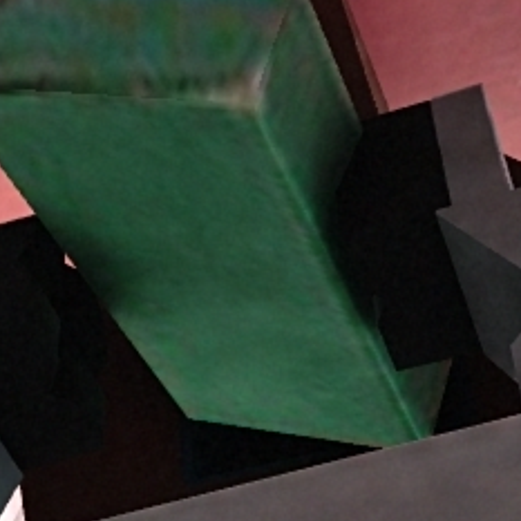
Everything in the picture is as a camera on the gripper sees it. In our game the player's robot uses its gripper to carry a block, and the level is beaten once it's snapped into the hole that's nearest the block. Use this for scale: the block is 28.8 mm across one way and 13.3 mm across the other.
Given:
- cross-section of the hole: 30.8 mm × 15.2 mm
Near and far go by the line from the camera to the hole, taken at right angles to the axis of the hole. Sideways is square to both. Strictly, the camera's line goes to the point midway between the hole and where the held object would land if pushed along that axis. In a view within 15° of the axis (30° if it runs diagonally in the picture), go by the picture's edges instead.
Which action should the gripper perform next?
Turn the block 22 degrees anticlockwise, as seen from its tail end. Then push it straight in.
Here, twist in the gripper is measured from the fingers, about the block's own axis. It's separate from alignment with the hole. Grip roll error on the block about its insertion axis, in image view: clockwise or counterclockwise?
clockwise
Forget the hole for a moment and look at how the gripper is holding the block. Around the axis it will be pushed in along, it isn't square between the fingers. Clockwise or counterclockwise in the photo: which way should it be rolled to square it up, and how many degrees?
counterclockwise, 24 degrees
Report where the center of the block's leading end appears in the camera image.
(319, 384)
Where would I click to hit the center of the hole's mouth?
(319, 389)
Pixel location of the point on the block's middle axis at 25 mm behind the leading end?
(252, 268)
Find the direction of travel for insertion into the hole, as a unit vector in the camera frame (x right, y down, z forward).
[0.29, 0.55, 0.79]
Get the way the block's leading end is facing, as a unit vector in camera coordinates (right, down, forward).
[0.29, 0.55, 0.79]
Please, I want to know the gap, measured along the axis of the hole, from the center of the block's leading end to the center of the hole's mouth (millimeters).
1.1
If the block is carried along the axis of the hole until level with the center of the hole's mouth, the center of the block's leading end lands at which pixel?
(322, 389)
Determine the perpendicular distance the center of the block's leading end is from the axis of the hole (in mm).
0.3
